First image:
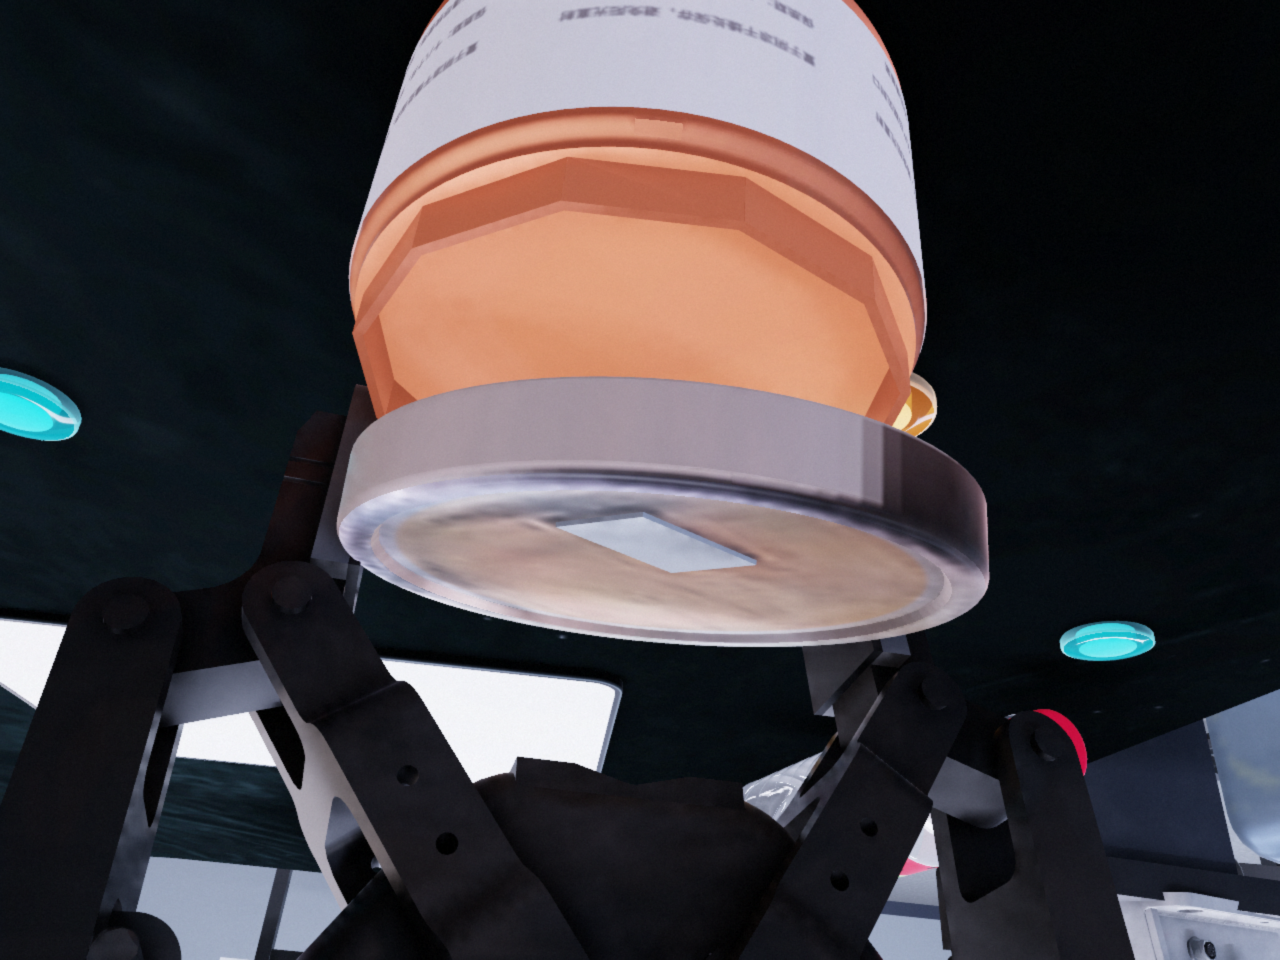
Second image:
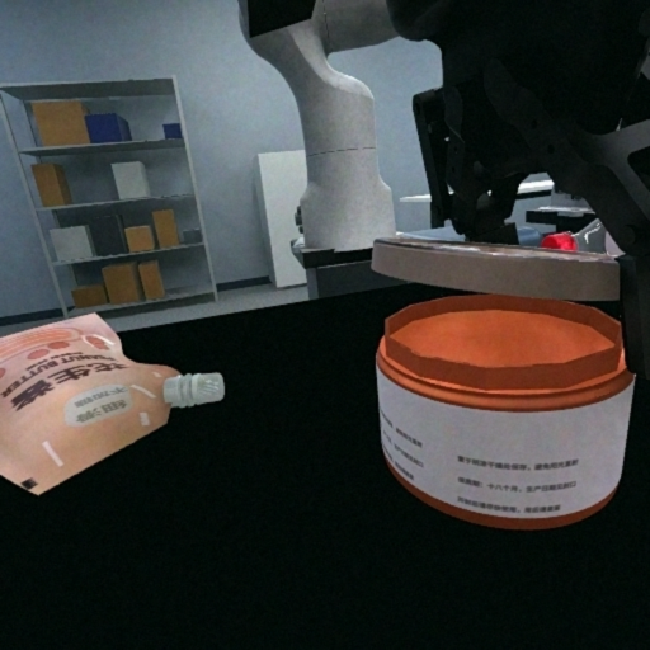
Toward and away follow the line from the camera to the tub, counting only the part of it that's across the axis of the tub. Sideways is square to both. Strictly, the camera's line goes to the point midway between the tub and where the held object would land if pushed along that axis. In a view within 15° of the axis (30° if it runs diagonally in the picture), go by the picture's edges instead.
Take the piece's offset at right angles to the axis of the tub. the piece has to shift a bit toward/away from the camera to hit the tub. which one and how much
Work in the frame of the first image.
toward, 4.2 mm

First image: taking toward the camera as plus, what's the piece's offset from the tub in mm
-4.2 mm

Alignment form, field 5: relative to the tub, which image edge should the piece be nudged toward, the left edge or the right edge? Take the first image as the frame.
Left edge

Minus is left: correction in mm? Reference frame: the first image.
-6.1 mm

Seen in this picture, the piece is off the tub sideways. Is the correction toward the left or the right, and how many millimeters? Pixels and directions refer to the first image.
Toward the left, 6.1 mm

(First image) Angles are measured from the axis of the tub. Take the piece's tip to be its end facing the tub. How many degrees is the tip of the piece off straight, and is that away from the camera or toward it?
10°, toward the camera

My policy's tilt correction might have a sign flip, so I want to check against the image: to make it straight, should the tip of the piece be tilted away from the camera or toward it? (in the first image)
The tip should be tilted away from the camera.
